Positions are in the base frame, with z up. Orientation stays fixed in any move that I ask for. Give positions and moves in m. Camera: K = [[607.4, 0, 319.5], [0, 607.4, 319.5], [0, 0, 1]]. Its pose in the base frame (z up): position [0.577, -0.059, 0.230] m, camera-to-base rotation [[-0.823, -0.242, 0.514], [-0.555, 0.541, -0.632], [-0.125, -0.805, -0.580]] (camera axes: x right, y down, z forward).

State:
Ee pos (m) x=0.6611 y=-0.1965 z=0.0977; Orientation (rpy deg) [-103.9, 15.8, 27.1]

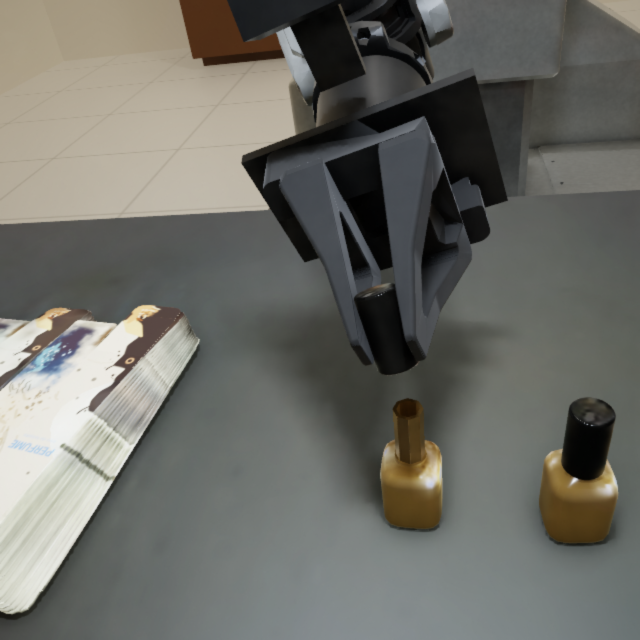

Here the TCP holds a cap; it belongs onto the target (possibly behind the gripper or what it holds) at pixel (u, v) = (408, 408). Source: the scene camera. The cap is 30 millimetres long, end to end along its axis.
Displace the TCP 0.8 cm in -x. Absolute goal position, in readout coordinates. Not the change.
x=0.6531 y=-0.1965 z=0.0977
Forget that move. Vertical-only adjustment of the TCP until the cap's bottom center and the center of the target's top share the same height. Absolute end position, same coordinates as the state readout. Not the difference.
x=0.6611 y=-0.1965 z=0.0724
